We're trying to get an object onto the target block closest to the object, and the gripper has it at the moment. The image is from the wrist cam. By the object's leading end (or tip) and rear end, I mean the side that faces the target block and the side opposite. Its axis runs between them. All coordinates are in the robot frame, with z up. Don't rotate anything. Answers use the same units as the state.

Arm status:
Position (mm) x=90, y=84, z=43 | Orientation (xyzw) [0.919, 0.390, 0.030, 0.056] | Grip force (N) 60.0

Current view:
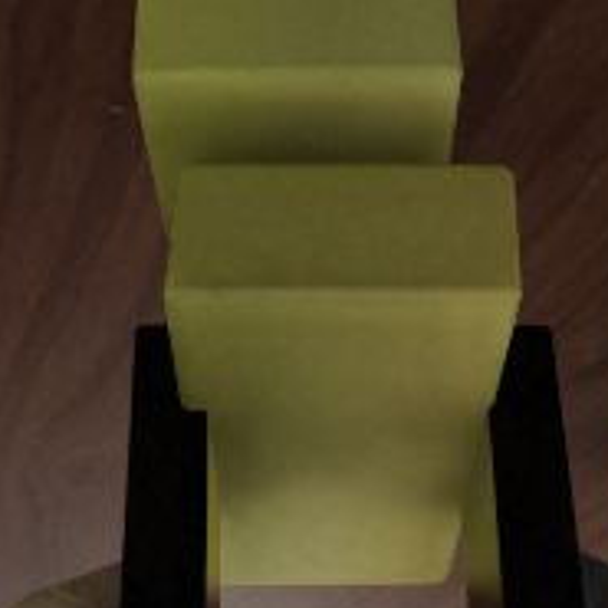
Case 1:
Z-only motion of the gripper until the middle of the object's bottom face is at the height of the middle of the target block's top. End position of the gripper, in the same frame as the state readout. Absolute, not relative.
x=90, y=84, z=34
